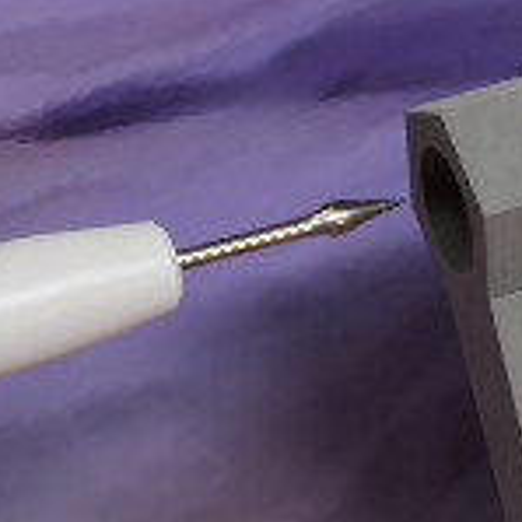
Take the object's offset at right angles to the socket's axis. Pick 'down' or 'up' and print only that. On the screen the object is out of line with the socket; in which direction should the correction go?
down
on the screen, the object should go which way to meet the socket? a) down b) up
a
